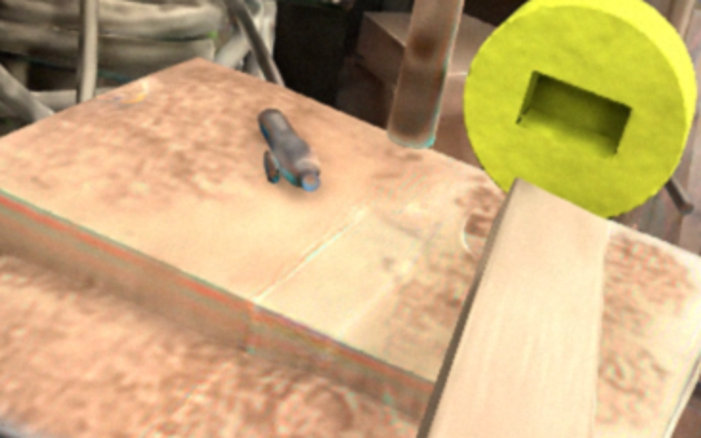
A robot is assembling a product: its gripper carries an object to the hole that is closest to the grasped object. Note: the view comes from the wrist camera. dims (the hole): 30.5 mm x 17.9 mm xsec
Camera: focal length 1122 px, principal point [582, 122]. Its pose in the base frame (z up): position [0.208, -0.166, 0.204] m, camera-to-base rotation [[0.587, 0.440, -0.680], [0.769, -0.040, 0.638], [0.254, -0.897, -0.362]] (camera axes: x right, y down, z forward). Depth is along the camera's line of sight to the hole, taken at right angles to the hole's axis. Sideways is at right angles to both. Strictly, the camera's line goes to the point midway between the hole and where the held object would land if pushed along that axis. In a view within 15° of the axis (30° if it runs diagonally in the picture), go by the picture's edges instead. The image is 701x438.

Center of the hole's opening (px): [573, 116]
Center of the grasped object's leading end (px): [551, 222]
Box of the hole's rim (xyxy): [515, 69, 632, 161]
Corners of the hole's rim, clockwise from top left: [533, 69], [632, 107], [612, 161], [515, 124]
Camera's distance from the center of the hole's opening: 32.5 cm
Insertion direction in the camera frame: [0.19, -0.32, 0.93]
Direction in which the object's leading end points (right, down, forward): [0.05, -0.27, 0.96]
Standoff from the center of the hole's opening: 34.3 mm
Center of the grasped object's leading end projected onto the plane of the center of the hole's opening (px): [576, 175]

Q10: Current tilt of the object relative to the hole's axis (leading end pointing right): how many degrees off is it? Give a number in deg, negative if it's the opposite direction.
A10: -5.5

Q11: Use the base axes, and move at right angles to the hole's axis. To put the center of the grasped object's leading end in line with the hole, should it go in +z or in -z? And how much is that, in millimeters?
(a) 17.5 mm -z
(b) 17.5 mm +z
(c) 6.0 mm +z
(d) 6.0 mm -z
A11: b

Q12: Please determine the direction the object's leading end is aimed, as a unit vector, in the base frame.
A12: [-0.74, 0.66, -0.09]

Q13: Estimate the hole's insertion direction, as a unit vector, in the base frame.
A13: [-0.66, 0.75, 0.00]

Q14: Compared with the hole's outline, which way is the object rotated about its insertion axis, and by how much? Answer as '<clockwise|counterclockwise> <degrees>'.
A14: clockwise 7.5

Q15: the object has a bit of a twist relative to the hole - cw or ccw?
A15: cw

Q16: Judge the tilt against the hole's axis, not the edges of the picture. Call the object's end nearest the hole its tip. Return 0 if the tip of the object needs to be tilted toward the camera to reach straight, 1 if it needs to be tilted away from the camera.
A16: 0

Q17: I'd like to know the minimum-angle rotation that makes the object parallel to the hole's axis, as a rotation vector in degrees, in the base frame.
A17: [4, 3, -7]

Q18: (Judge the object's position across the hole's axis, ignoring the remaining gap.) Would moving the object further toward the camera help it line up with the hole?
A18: Yes

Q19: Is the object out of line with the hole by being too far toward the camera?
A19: No

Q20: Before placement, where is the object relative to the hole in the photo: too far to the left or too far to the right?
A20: It's too far to the right.
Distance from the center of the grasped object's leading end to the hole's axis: 18.4 mm
